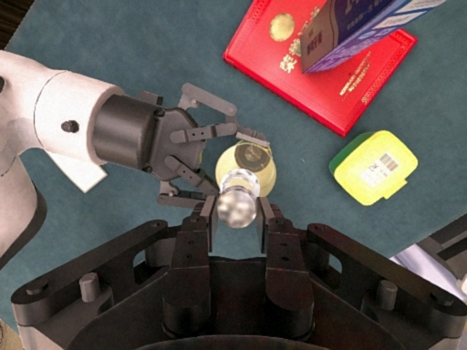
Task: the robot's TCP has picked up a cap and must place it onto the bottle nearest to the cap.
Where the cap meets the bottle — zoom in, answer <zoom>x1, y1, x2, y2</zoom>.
<zoom>190, 160, 290, 260</zoom>
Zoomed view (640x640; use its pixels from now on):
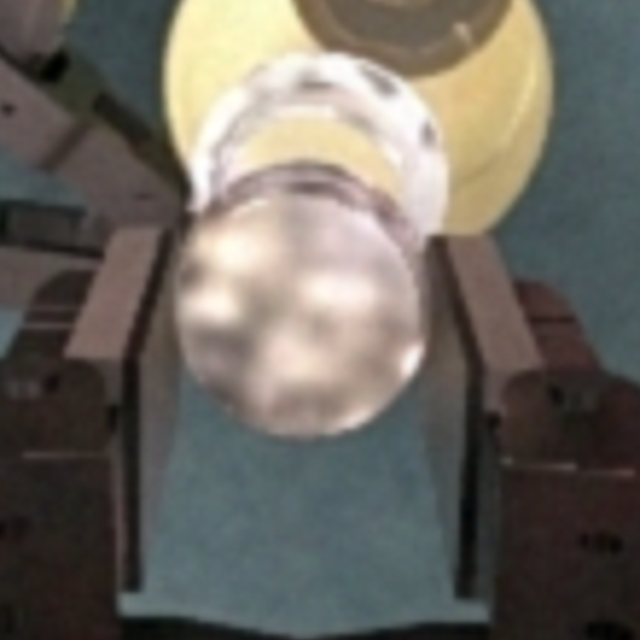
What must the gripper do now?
Swing the cap's back end 3.5 degrees to the left and 8.8 degrees further from the camera, pivoting on its leading end. Move the cap 1.8 mm to the left and 5.5 mm nearer to the camera. Then push it straight on.
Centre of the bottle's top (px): [310, 207]
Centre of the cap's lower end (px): [302, 284]
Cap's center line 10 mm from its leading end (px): [302, 307]
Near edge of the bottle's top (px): [341, 108]
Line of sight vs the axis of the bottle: 19.0 degrees
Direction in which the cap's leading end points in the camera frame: [0.02, -0.11, 0.99]
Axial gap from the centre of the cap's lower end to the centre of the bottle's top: 9.7 mm
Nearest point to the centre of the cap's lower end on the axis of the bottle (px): [301, 234]
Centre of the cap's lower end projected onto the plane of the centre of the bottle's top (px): [311, 254]
